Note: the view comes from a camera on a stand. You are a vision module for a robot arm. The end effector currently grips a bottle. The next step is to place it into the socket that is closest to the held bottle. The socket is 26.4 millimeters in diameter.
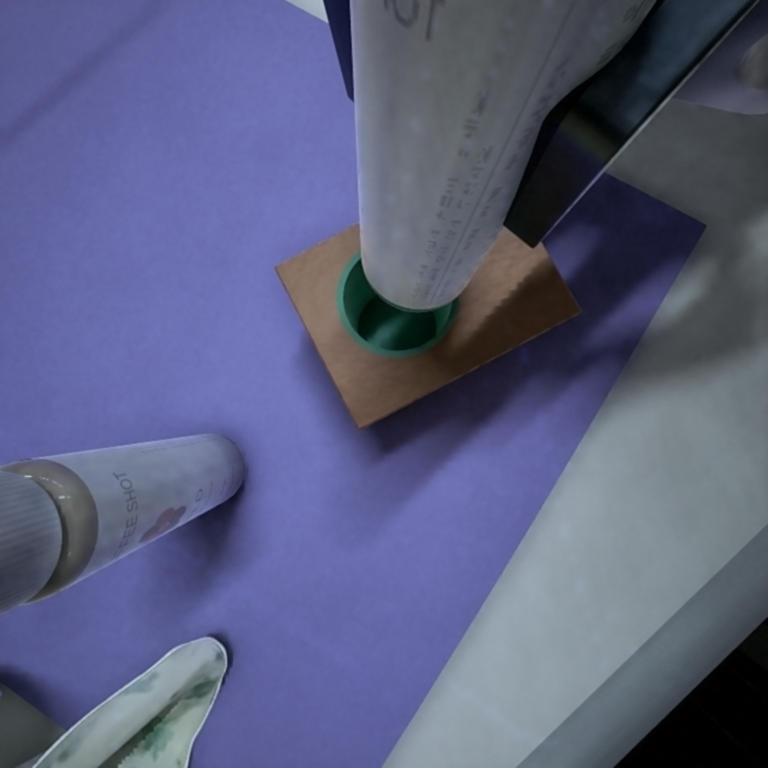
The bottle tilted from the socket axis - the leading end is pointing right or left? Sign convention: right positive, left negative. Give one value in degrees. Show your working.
Leading end at (416, 263)
30 mm back along its center line: (446, 152)
If it were straight, that would be at (429, 167)
The difference has a component of 16.0 px right
At about 7.58 px/mm, that's 16.0 / 7.58 = 2.1 mm
Its top leans asin(2.1 / 30) = 4° that way, so its leading end points left
Final answer: -4
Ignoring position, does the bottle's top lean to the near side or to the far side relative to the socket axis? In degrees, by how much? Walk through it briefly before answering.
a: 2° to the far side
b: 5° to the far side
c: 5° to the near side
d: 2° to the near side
Leading end at (416, 263)
30 mm back along its center line: (446, 152)
If it were straight, that would be at (429, 167)
The difference has a component of 17.1 px to the far side
At about 7.21 px/mm, that's 17.1 / 7.21 = 2.4 mm
Its top leans asin(2.4 / 30) = 5° that way, so its leading end points to the near side
Final answer: b
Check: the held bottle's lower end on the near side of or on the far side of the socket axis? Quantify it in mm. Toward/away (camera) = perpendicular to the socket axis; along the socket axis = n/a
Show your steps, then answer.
Leading end at (416, 263), socket at (397, 296)
Gap along the axis ≈ 7.7 mm
Pushed straight in, it lands at (414, 276)
Its miss has a component of 20.8 px to the far side
Scale that way ≈ 4.04 px/mm
Offset = 20.8 / 4.04 = 5.1 mm
Final answer: 5.1 mm to the far side
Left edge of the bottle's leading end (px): (363, 257)
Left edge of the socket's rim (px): (343, 292)
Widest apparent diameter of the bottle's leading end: 106 px
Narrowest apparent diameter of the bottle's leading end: 98 px
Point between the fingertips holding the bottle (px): (443, 118)
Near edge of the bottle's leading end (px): (412, 314)
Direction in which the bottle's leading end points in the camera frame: [-0.04, 0.14, 0.99]
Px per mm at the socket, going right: 4.1
